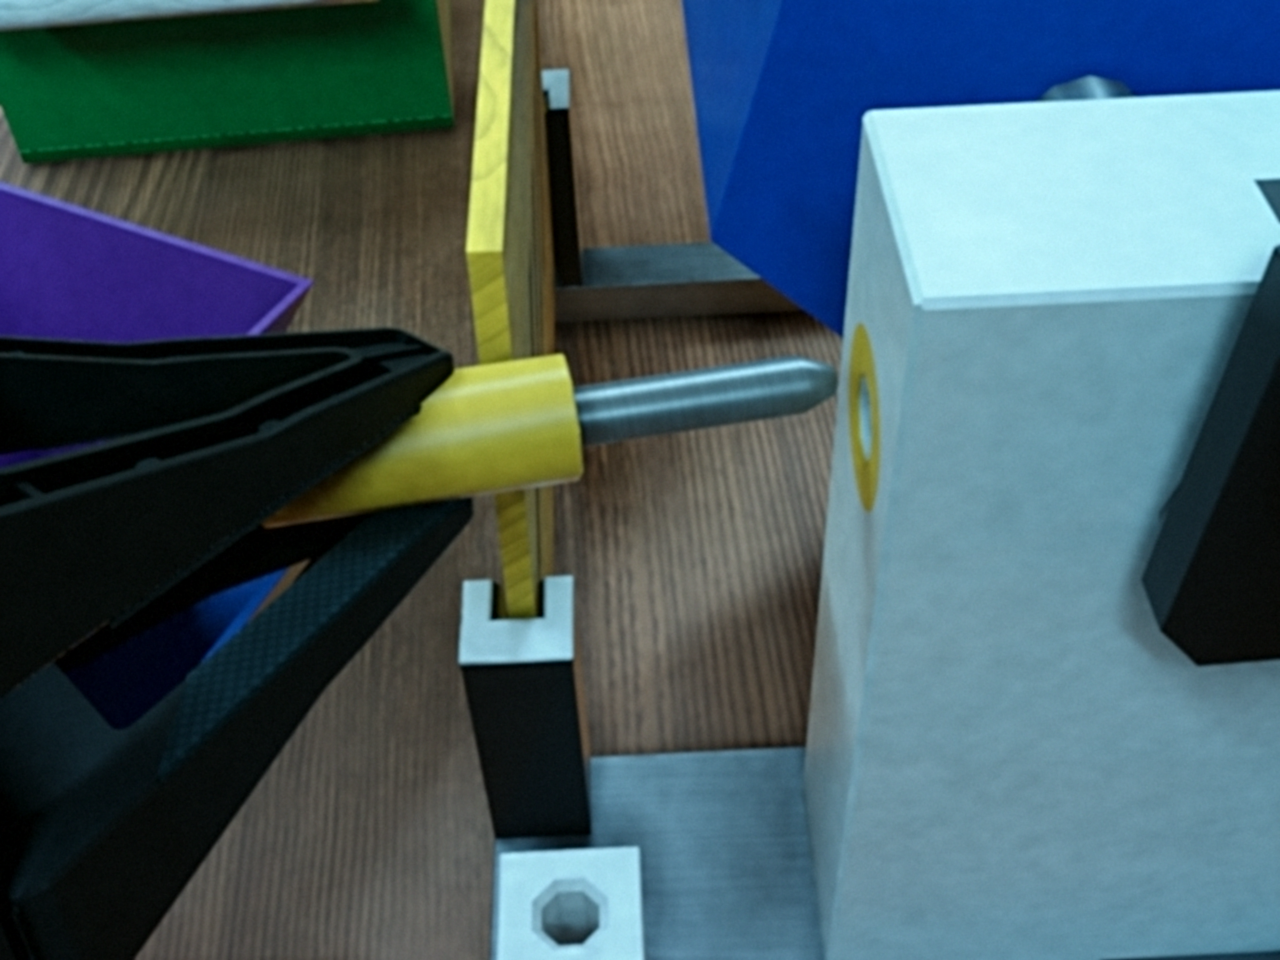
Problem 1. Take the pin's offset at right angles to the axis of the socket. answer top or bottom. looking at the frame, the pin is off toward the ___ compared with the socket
top
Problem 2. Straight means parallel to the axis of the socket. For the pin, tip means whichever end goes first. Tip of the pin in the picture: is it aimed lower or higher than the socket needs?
higher
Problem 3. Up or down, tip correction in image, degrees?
Down 5°
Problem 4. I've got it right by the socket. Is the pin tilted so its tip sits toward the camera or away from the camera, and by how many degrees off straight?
Tip away from the camera, 7°
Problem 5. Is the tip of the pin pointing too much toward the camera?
No
